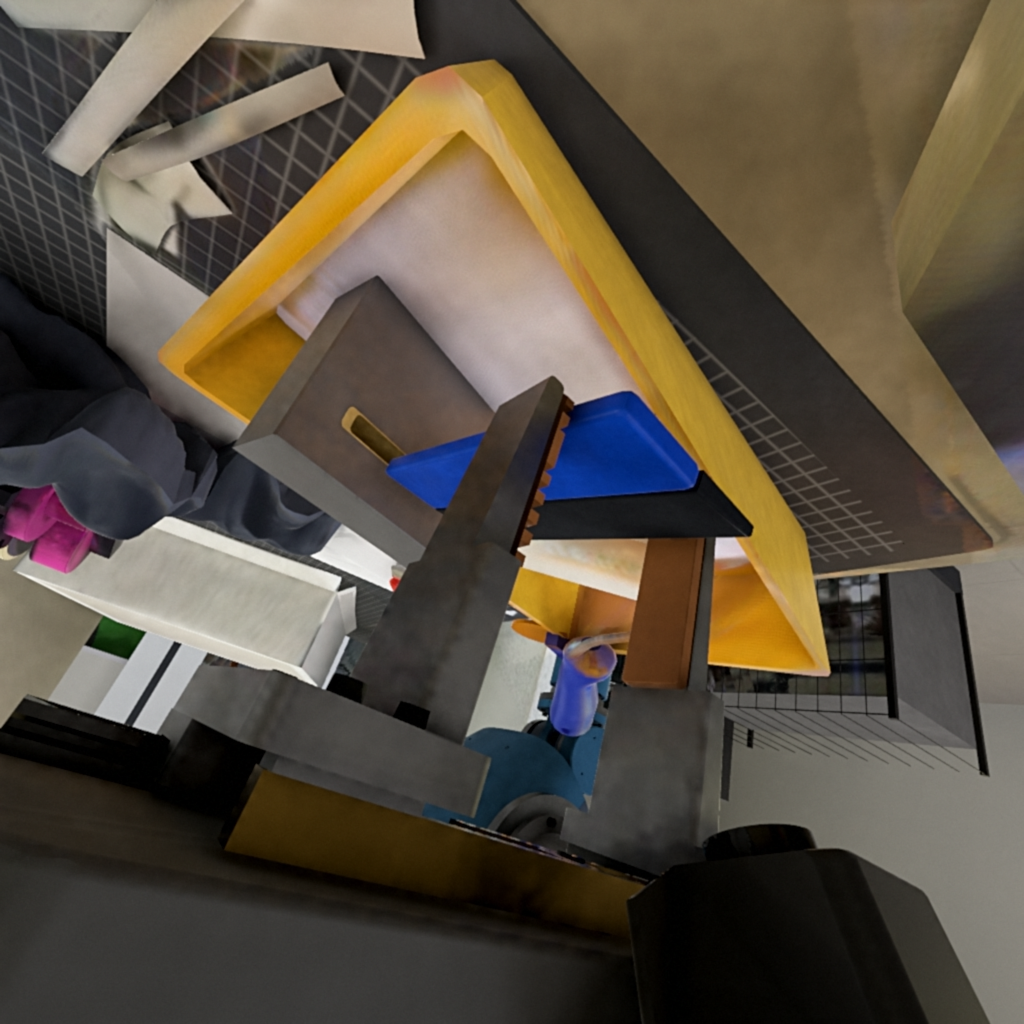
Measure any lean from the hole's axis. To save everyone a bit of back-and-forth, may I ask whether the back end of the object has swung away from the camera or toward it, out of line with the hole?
Toward
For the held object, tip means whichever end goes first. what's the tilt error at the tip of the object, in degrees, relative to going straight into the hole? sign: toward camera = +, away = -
-14°
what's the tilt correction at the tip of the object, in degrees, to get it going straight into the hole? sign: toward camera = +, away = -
+14°
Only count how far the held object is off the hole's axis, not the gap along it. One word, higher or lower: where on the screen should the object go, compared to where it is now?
higher
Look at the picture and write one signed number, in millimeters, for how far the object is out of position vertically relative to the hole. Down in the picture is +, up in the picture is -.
+15 mm
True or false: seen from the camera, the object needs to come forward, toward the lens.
True
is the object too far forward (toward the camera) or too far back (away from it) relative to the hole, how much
too far back, 3 mm
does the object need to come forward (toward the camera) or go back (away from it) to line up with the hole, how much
forward, 3 mm
